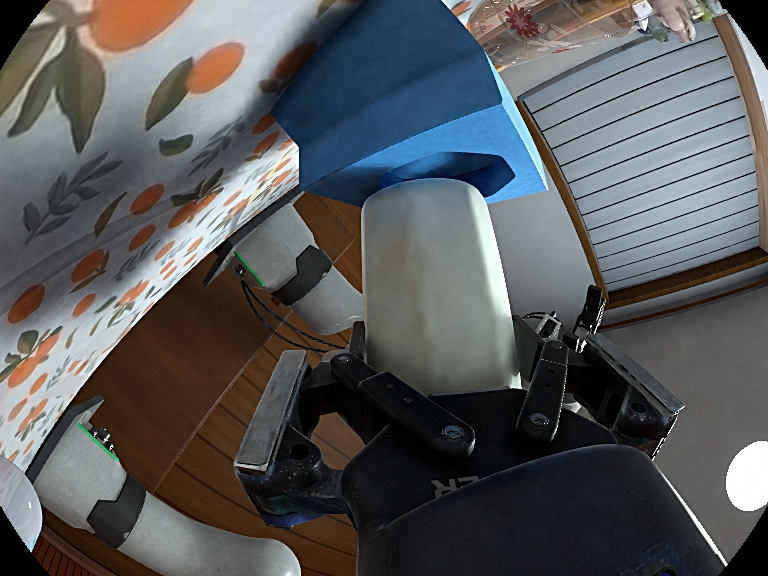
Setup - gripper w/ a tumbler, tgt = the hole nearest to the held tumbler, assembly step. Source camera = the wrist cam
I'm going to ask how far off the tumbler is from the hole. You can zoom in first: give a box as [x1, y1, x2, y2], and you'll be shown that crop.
[300, 120, 690, 510]
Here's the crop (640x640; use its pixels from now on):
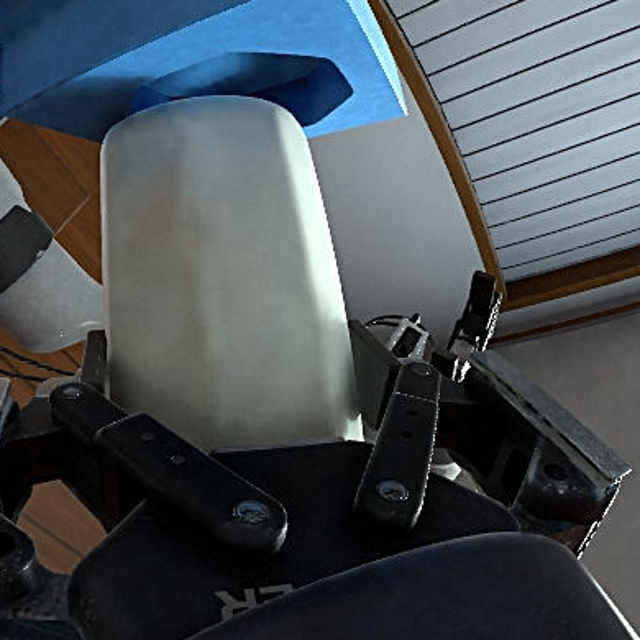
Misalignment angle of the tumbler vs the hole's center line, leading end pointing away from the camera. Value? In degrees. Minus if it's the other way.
-0.3
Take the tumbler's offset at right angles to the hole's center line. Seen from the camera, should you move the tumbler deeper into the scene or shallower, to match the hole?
Shallower
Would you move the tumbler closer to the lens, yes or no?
Yes
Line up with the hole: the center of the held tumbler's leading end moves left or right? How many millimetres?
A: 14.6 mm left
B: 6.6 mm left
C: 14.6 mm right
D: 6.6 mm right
C
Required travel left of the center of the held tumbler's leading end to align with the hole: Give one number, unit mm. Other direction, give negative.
-14.6
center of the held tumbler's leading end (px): x=198, y=132
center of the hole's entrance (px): x=240, y=106
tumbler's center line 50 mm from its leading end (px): x=217, y=281
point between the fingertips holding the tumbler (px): x=222, y=338
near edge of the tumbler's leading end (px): x=188, y=94
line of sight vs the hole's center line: 67.9°
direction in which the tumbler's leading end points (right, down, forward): [-0.10, -0.99, 0.07]
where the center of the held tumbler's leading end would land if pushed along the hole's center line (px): x=197, y=125
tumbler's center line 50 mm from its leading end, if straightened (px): x=216, y=281
